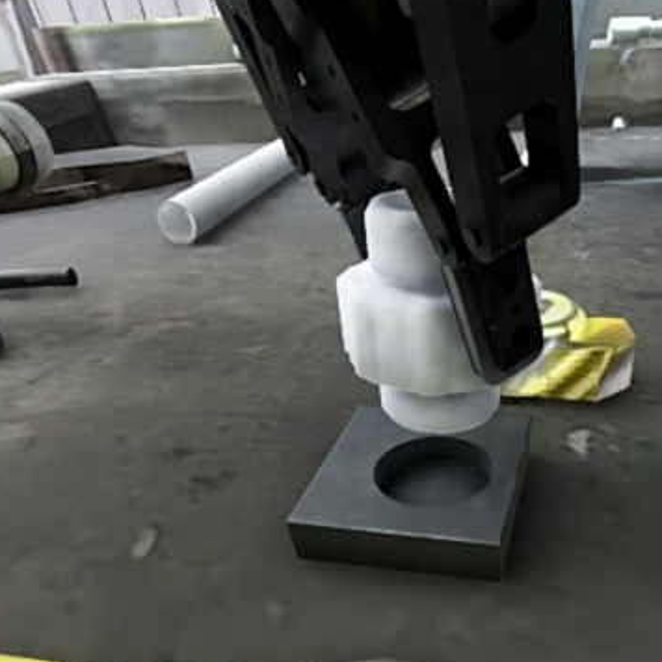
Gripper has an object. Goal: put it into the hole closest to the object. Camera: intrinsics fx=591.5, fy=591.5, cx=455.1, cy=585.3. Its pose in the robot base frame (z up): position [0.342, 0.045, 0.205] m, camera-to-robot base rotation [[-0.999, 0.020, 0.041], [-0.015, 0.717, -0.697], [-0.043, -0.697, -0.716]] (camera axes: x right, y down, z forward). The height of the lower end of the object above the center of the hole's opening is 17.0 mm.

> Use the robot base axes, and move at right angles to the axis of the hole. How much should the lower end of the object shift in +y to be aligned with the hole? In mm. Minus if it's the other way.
+14.6
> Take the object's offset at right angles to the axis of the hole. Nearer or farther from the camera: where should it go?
nearer
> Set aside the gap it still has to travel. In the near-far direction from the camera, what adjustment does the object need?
Move it nearer the camera.
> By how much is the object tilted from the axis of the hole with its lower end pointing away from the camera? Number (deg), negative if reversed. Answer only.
-2
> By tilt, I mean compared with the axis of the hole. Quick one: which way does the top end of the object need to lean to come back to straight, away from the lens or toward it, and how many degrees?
Toward the lens, 2°
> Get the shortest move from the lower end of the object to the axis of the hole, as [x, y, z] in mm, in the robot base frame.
[3.4, 14.6, 0.0]
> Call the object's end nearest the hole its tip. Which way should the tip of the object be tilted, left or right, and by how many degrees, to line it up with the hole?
Right, 3 degrees
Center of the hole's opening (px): (433, 469)
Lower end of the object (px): (440, 407)
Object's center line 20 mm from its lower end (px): (439, 353)
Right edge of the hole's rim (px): (493, 464)
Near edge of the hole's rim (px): (435, 506)
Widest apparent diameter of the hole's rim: 120 px
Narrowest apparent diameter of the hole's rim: 69 px
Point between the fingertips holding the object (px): (453, 325)
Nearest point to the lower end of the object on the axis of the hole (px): (429, 428)
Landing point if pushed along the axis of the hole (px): (443, 447)
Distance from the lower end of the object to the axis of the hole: 15.0 mm
